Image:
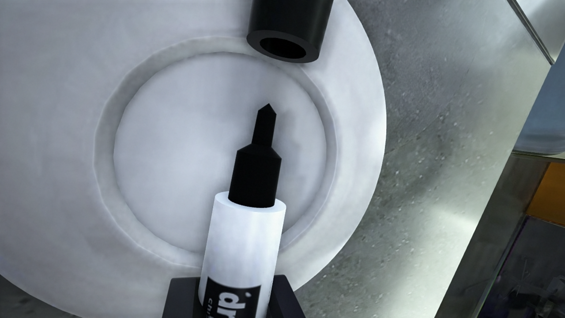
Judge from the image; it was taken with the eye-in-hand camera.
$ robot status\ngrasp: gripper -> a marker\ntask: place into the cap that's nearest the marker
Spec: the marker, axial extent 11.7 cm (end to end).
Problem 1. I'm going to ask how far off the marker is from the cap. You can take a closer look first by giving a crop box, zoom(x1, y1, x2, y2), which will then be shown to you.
zoom(70, 0, 370, 300)
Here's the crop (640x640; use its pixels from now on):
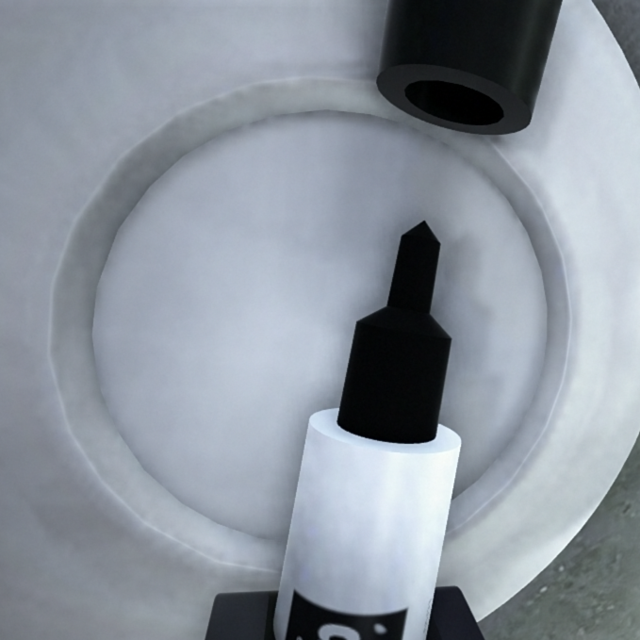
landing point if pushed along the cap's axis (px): (451, 86)
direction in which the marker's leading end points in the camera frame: [0.18, -0.98, -0.04]
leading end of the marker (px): (424, 220)
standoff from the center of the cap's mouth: 13 mm
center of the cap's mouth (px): (454, 104)
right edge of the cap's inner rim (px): (503, 117)
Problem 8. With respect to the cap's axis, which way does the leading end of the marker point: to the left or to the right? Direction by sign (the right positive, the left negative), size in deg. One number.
-1
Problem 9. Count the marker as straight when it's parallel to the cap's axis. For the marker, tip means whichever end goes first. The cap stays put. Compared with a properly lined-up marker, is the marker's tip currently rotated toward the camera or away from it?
The tip is rotated 6° away from the camera.
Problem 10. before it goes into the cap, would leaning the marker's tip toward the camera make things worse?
no
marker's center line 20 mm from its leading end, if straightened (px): (386, 411)
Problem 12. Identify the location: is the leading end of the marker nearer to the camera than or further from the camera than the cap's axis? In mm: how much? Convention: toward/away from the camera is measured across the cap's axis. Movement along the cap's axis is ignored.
4 mm nearer
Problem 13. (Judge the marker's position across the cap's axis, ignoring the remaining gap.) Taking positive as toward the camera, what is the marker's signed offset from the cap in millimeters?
+4 mm
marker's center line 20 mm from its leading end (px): (389, 417)
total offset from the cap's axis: 4 mm
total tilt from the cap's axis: 6 deg
